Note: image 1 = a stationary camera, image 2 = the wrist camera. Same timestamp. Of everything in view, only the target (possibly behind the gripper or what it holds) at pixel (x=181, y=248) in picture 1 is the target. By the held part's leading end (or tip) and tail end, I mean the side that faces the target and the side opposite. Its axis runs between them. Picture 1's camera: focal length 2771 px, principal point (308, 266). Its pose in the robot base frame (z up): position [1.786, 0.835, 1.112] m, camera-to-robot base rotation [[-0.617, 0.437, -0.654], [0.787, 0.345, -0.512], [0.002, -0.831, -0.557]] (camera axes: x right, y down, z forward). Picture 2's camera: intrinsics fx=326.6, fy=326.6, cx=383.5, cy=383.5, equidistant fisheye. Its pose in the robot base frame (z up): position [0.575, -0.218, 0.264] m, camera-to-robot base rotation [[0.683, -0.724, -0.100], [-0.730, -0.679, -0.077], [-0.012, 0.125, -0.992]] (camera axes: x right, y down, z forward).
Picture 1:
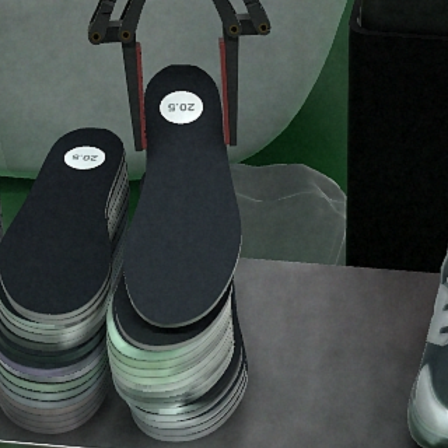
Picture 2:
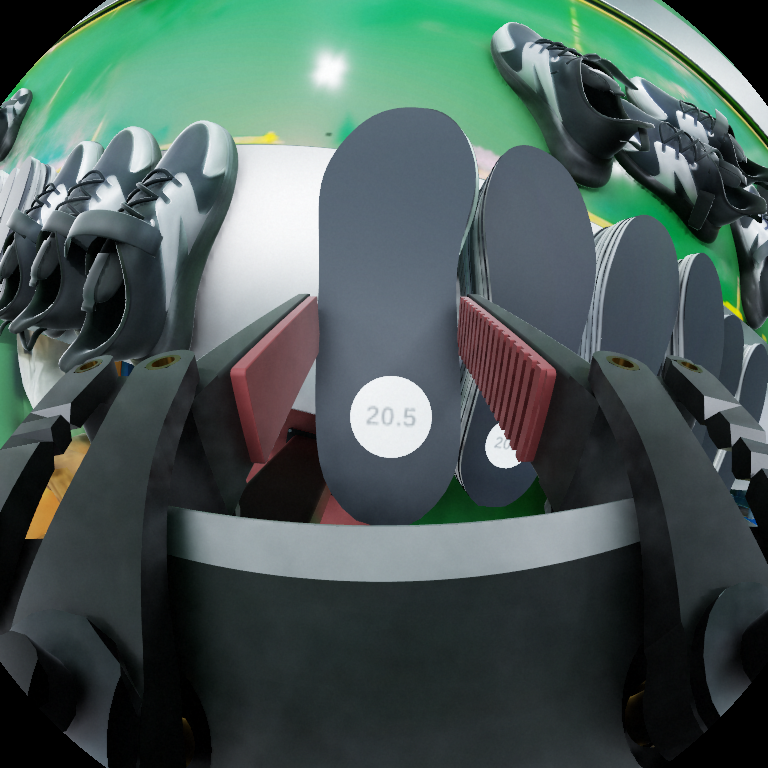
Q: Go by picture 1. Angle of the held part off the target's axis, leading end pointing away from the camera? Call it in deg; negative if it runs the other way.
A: +18
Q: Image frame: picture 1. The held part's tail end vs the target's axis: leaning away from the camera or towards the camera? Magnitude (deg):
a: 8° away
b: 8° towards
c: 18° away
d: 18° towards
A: d
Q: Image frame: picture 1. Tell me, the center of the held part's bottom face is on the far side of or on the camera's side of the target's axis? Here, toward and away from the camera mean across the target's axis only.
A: Far side
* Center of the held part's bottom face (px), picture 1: (189, 193)
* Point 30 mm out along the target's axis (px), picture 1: (180, 210)
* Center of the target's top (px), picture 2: (398, 257)
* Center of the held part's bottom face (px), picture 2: (387, 246)
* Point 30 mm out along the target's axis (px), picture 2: (400, 241)
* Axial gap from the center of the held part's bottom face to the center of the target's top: 40 mm
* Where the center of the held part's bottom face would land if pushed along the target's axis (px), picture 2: (387, 266)
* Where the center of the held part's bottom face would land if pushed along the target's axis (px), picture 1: (190, 243)
